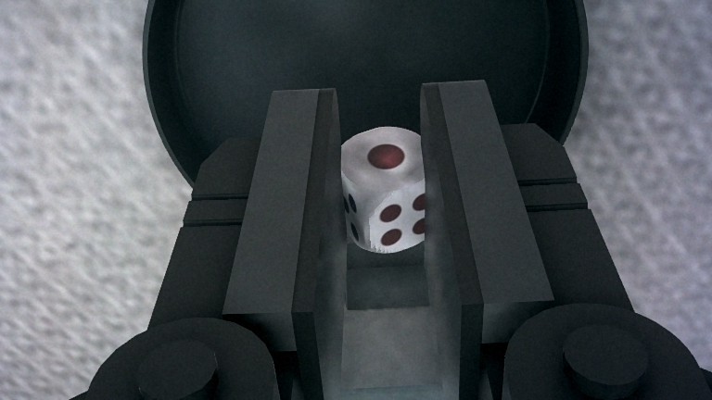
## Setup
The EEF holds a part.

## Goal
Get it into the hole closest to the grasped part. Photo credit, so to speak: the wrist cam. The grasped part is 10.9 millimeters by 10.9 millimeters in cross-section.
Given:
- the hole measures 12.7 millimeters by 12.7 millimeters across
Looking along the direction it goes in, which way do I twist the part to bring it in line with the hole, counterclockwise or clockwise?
Twist it 21° clockwise.
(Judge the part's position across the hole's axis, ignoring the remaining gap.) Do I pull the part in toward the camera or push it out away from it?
Push it out away from the camera, 6.9 mm.
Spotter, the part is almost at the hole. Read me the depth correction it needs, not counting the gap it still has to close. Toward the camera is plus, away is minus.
-6.9 mm
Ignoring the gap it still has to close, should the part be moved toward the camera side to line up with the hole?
No
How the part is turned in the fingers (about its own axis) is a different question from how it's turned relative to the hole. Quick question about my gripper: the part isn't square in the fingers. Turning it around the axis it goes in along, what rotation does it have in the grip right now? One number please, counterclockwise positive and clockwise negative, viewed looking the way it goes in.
23°
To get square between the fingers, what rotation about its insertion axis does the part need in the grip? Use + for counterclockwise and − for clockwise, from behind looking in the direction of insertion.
-23°
